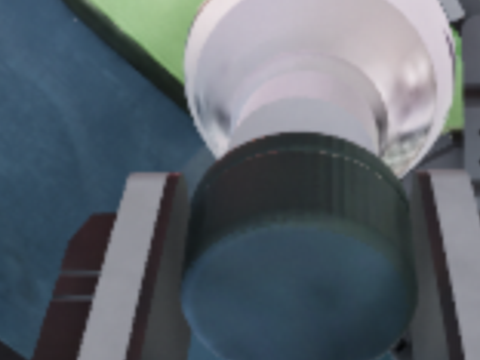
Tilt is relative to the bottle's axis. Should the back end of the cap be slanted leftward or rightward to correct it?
It should be slanted leftward.
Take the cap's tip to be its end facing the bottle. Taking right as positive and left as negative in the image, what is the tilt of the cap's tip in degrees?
-5°
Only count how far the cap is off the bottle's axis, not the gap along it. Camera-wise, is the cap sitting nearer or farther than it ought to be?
nearer
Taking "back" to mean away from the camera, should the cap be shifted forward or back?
back
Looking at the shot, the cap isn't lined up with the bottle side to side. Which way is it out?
Right
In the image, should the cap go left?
Yes
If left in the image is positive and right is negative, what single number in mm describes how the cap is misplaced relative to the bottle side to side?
-1.2 mm
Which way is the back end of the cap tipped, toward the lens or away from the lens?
Away from the lens
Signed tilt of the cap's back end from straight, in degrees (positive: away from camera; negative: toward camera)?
+10°
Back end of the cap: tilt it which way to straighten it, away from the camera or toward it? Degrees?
Toward the camera, 10°
